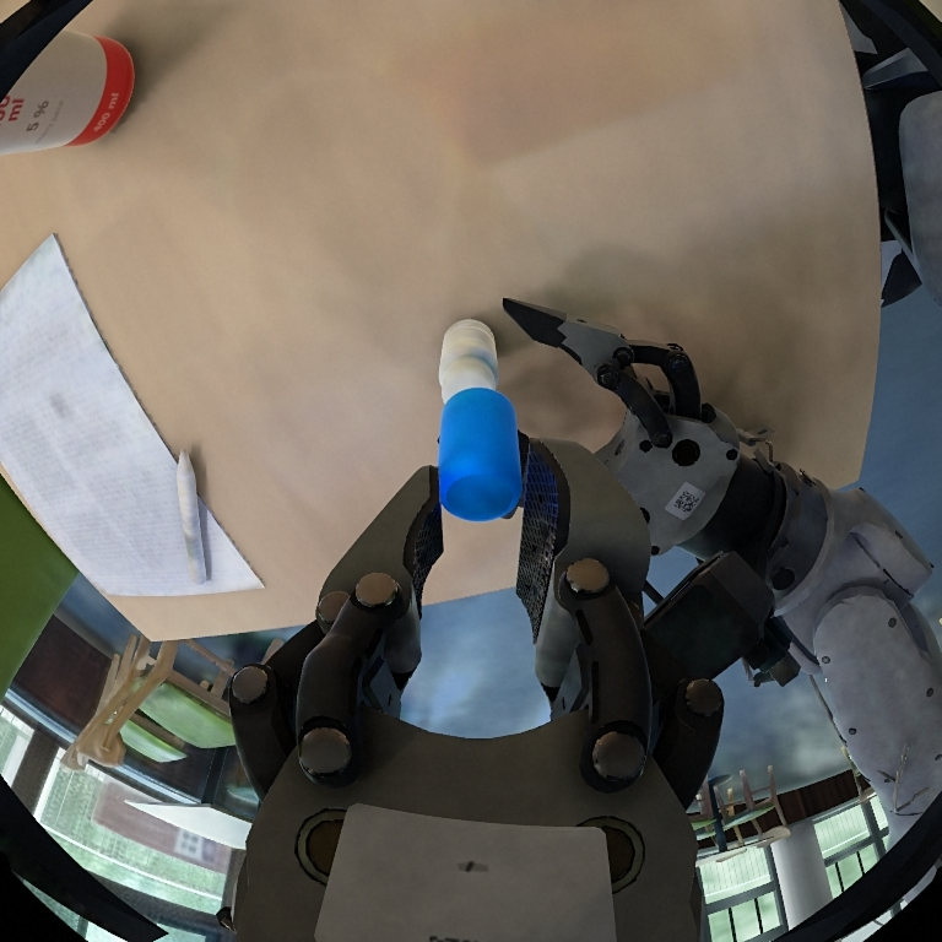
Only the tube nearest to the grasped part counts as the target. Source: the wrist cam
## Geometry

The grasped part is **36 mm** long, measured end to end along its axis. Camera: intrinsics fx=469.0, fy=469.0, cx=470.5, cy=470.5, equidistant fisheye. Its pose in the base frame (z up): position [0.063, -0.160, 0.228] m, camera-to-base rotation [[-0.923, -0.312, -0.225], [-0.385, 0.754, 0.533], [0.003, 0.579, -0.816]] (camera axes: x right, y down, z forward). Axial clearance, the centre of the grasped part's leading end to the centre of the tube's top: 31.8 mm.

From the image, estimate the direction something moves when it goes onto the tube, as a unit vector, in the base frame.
[0.00, 0.00, -1.00]
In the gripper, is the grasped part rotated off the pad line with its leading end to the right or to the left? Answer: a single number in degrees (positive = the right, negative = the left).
-1.4
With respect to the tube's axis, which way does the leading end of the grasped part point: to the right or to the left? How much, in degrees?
Right, 0.6°
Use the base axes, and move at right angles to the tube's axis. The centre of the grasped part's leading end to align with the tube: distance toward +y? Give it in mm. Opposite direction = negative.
7
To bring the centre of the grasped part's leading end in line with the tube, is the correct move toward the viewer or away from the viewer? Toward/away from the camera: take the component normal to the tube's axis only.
Away
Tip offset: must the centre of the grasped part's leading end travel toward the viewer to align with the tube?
No
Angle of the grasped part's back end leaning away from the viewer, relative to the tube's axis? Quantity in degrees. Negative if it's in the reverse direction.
8.4
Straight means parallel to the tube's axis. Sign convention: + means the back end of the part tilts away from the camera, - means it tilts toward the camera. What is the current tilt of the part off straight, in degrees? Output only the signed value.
+8.4
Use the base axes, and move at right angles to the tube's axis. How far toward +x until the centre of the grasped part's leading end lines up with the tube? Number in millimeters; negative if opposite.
0
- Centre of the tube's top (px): (468, 393)
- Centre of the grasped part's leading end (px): (478, 418)
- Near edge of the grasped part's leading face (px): (478, 386)
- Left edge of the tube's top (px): (441, 394)
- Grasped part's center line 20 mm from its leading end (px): (478, 458)
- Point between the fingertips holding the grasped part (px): (482, 473)
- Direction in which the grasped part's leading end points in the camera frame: [0.01, -0.69, 0.72]
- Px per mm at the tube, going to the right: 2.5
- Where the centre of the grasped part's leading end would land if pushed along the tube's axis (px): (477, 378)
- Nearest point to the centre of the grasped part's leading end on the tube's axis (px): (468, 434)
